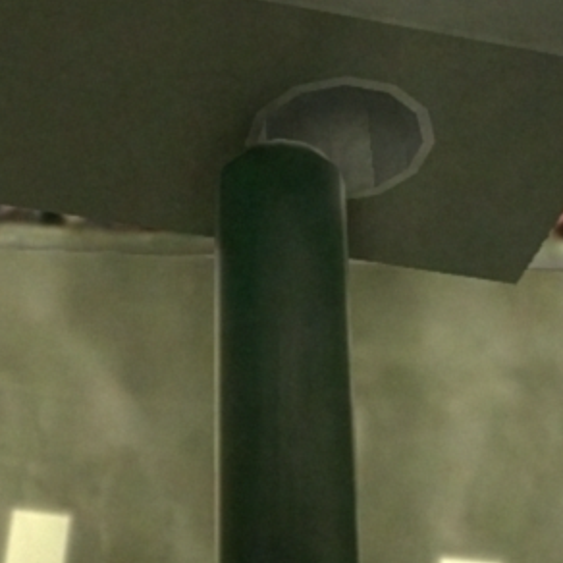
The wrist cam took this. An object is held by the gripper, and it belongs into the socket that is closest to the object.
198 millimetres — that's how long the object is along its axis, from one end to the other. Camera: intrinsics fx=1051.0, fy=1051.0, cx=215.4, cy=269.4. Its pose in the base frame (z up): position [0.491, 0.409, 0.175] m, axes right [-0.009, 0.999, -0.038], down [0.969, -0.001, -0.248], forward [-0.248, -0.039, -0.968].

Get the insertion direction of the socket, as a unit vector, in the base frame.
[-0.89, 0.00, -0.45]
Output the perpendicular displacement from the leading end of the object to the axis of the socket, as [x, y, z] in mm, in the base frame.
[-0.2, 6.5, 0.4]
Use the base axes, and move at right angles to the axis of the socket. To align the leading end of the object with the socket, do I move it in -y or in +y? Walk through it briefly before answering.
Move right ≈ 6.5 mm, along [-0.03, 1.00, 0.07]
Move away from the camera ≈ 0.0 mm, along [0.45, 0.07, -0.89]
y: 6.5 × 1.0 + 0.0 × 0.07 = 6.5 mm
Answer: +y
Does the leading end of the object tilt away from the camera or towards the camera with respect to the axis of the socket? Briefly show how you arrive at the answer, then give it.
Leading end at [278, 158]
30 mm back along its center line: [284, 415]
If it were straight, that would be at [283, 390]
The difference has a component of 27.7 px away from the camera
At about 6.34 px/mm, that's 27.7 / 6.34 = 4.4 mm
Its tail end leans asin(4.4 / 30) = 8° that way, so its leading end points towards the camera
Answer: Towards
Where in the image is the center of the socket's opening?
[339, 142]
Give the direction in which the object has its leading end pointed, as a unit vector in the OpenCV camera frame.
[0.02, -0.84, 0.54]
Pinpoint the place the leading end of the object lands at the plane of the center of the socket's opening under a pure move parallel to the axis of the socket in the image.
[278, 146]
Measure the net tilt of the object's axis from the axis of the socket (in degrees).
8
